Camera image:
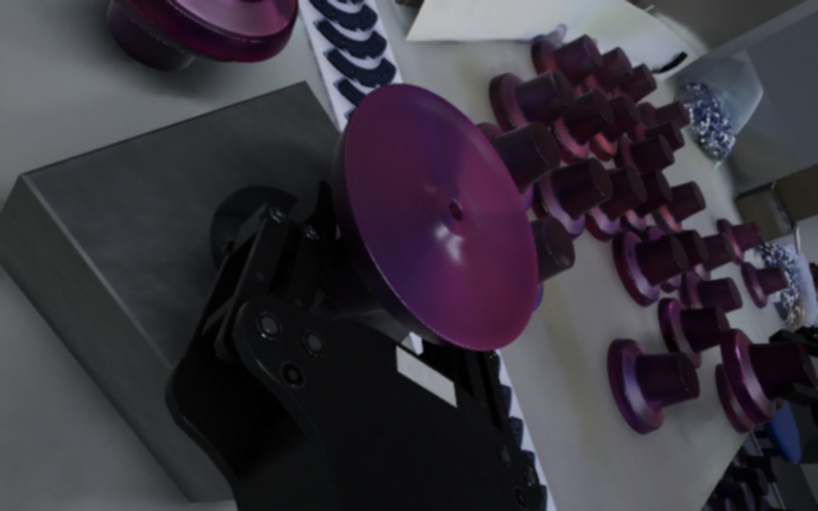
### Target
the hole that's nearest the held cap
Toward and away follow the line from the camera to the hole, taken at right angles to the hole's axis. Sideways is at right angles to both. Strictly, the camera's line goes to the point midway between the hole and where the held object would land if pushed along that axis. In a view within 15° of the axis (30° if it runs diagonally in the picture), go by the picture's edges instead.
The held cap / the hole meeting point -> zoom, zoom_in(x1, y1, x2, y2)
zoom_in(180, 151, 540, 511)
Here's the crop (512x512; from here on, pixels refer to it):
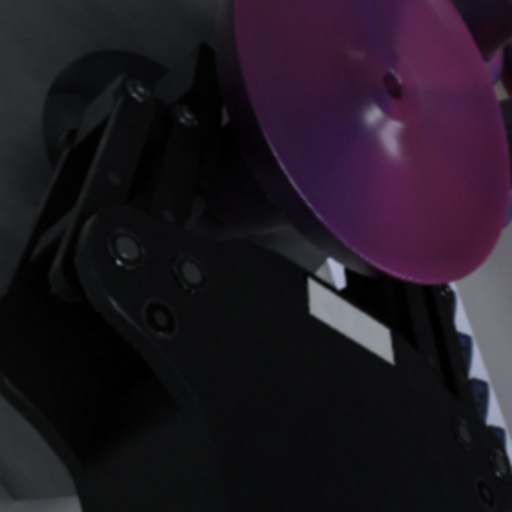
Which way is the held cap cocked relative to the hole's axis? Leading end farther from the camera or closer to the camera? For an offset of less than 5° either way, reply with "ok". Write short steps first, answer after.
Leading end at (245, 159)
30 mm back along its center line: (335, 114)
If it were straight, that would be at (333, 113)
The difference has a component of 1.4 px farther from the camera
At about 2.99 px/mm, that's 1.4 / 2.99 = 0.5 mm
Its rear end leans asin(0.5 / 30) = 1° that way, so its leading end points closer to the camera
Answer: ok
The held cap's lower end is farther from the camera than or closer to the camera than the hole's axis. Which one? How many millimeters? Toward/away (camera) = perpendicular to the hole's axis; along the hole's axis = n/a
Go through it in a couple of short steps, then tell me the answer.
Leading end at (245, 159), hole at (138, 140)
Gap along the axis ≈ 16.0 mm
Pushed straight in, it lands at (206, 180)
Its miss has a component of 37.3 px farther from the camera
Scale that way ≈ 3.26 px/mm
Offset = 37.3 / 3.26 = 11.4 mm
Answer: 11.4 mm farther
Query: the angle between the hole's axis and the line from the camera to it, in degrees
38
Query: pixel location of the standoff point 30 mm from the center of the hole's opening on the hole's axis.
(212, 91)
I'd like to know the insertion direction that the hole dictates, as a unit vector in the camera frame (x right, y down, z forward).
[-0.68, 0.33, 0.65]
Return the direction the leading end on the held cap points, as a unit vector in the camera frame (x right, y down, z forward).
[-0.70, 0.33, 0.64]
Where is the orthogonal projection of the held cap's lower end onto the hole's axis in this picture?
(175, 115)
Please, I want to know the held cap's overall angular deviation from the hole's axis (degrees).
1
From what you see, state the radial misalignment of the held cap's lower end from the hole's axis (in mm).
20.3
